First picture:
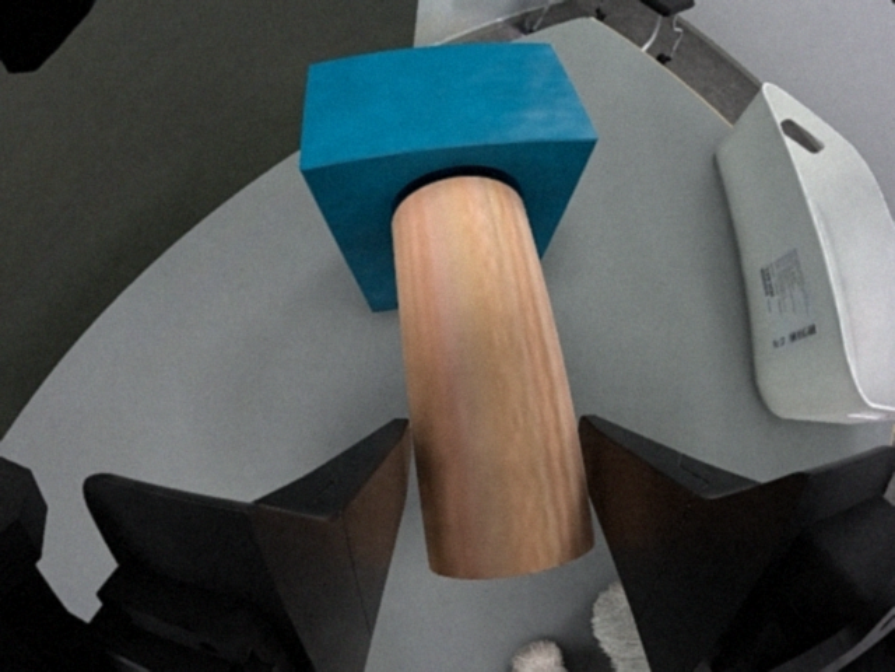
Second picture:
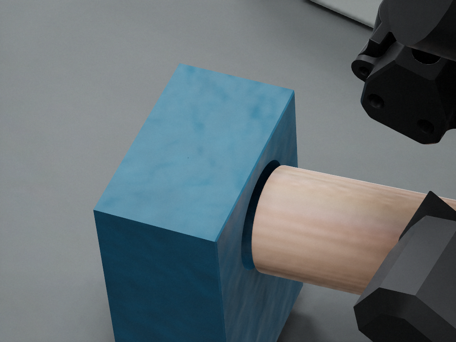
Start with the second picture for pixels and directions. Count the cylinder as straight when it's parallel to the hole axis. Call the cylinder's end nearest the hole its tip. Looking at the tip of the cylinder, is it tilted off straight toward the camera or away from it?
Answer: Away

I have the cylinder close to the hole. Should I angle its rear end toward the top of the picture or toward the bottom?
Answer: Bottom
